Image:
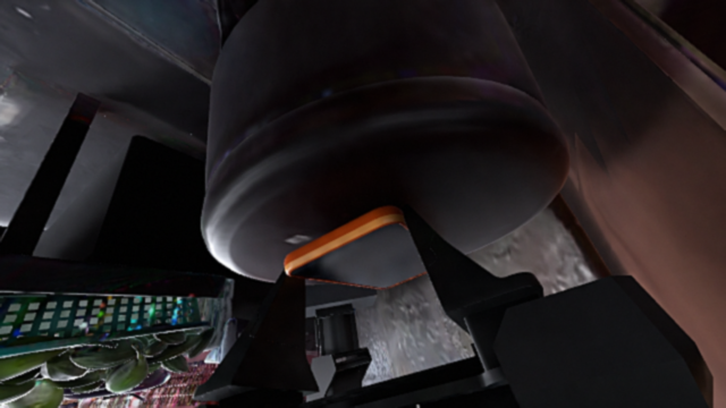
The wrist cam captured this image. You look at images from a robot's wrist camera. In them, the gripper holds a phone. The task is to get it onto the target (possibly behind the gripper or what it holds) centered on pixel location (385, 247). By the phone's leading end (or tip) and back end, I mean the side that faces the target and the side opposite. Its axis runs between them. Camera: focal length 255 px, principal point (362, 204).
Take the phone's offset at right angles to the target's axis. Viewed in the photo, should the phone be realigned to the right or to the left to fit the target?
Right
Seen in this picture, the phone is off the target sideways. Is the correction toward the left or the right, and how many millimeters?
Toward the right, 2.1 mm
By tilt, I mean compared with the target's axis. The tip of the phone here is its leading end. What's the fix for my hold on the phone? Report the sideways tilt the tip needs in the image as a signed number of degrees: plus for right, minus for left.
7.1°
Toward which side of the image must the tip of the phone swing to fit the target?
Right
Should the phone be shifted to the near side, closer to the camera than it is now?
No
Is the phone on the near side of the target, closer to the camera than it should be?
Yes
